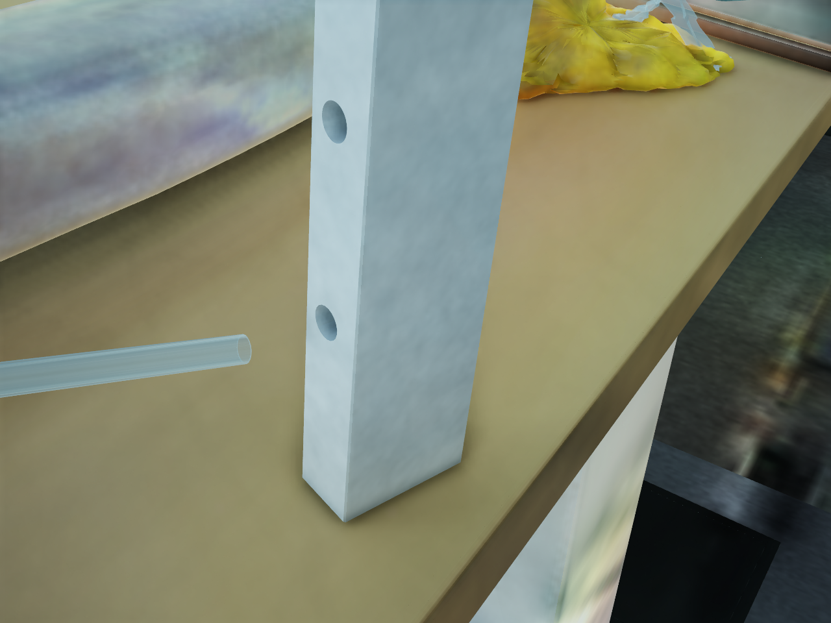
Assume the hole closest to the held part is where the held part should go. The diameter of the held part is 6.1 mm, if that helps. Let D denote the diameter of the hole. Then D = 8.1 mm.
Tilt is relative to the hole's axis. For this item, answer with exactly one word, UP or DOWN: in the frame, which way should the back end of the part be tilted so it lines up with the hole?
DOWN

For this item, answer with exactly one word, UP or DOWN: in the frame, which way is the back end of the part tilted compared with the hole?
UP

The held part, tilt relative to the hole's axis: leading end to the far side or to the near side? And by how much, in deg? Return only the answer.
6° to the far side

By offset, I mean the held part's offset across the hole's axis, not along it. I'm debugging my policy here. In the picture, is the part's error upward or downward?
Upward

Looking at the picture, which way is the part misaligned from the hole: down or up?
Up

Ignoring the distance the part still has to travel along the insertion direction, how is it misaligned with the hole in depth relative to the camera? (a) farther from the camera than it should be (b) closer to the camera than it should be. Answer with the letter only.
a

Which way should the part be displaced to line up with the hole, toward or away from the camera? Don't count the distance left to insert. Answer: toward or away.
toward

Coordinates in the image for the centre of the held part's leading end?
(244, 349)

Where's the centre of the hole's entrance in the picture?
(326, 322)

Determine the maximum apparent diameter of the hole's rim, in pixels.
38

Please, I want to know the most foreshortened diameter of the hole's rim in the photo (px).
18

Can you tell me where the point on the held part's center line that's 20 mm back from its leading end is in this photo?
(150, 360)

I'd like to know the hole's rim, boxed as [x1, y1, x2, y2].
[315, 304, 337, 340]

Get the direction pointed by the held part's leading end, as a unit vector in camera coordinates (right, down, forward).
[0.78, -0.09, 0.62]

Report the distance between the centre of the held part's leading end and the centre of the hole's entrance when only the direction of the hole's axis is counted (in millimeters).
19

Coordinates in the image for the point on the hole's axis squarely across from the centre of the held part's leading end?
(249, 352)

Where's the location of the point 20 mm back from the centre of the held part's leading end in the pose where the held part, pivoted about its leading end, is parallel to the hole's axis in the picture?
(152, 383)

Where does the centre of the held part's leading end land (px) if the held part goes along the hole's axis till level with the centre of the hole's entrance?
(320, 320)
